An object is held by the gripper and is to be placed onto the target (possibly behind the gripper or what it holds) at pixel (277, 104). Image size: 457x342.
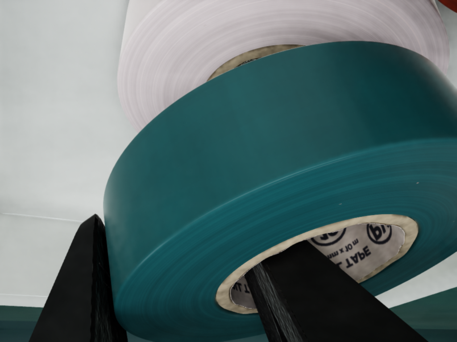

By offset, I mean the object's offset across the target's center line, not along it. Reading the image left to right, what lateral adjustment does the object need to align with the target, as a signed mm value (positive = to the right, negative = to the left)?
+0.8 mm

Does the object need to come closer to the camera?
No.

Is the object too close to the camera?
Yes.

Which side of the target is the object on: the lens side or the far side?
the lens side

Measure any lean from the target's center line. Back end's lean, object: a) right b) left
a

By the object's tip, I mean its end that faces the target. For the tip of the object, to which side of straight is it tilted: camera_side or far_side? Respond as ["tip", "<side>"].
["tip", "far_side"]
